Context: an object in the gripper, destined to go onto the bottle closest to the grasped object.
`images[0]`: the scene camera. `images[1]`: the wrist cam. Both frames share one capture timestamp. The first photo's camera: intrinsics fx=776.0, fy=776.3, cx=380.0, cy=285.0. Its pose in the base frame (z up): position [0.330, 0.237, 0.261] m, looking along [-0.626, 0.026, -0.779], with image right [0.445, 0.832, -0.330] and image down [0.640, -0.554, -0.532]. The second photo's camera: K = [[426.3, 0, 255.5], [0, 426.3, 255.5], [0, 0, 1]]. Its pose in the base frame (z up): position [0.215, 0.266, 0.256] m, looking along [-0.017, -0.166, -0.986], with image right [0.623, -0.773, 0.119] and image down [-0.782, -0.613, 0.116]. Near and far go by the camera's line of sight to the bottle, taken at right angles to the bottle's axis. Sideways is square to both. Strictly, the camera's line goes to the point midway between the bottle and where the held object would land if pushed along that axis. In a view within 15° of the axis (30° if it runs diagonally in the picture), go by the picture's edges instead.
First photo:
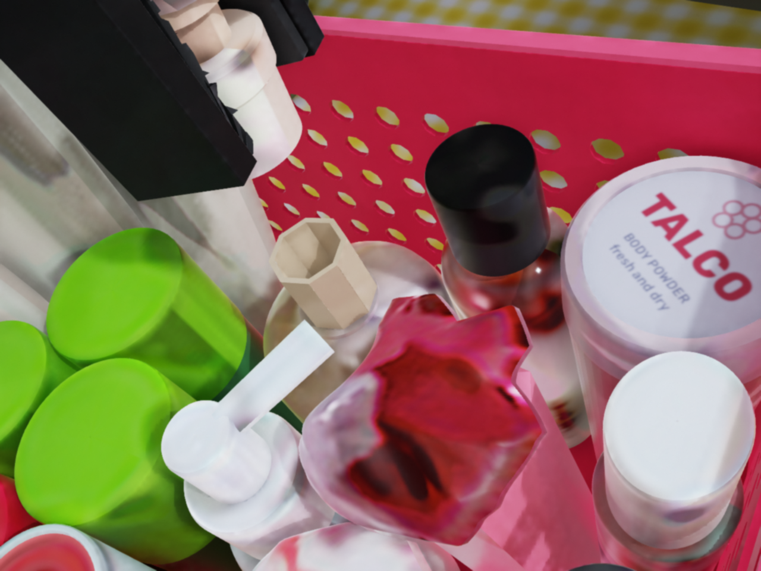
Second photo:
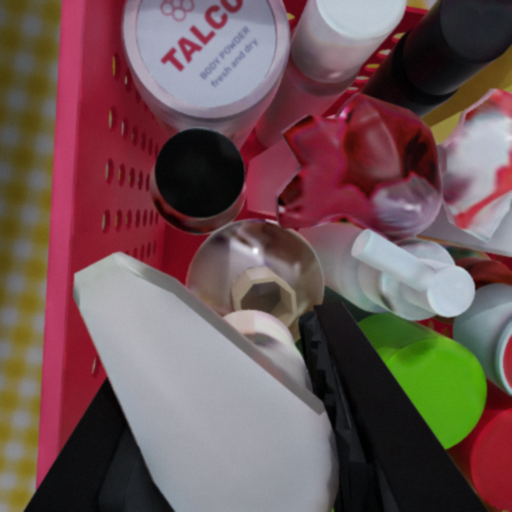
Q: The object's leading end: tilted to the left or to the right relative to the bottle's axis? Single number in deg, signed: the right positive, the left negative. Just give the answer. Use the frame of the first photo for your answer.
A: -3

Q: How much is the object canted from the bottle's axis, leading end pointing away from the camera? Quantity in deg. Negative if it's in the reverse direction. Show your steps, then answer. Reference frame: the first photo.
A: Leading end at x=251, y=143
30 mm back along its center line: x=182, y=26
If it were straight, that would be at x=178, y=35
The difference has a component of 5.4 px further from the camera
At about 2.77 px/mm, that's 5.4 / 2.77 = 1.9 mm
Its tail end leans asin(1.9 / 30) = 4° that way, so its leading end points nearer to the camera
Final answer: -4

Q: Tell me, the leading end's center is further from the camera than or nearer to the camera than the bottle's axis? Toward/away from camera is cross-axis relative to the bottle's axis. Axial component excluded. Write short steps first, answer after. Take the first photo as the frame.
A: The first photo: leading end at x=251, y=143, bottle at x=307, y=249
The second photo: leading end at x=248, y=356, bottle at x=266, y=307
Let g be the gap along the axis, d the offset away from the first photo's camera, and s the offset to the right in the first photo
s ≈ 3.3 mm
In the first photo it looks 25.7 mm out along the axis: 0.69 g + 0.72 d - 0.01 s = 25.7
In the second photo it looks -10.1 mm across the axis (right is positive): -0.93 d - 0.37 s = -10.1
Solving: g = 27.3 mm, d = 9.5 mm
Final answer: Further

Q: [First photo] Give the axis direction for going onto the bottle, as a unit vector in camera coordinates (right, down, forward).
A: [0.33, 0.53, 0.78]

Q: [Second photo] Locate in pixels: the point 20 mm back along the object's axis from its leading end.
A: x=250, y=393

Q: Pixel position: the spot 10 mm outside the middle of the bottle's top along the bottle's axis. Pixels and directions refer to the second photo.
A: x=271, y=315

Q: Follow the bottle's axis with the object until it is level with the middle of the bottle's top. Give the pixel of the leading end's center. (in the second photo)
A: x=239, y=325

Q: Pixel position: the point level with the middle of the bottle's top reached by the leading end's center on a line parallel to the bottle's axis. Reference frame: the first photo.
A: x=302, y=218
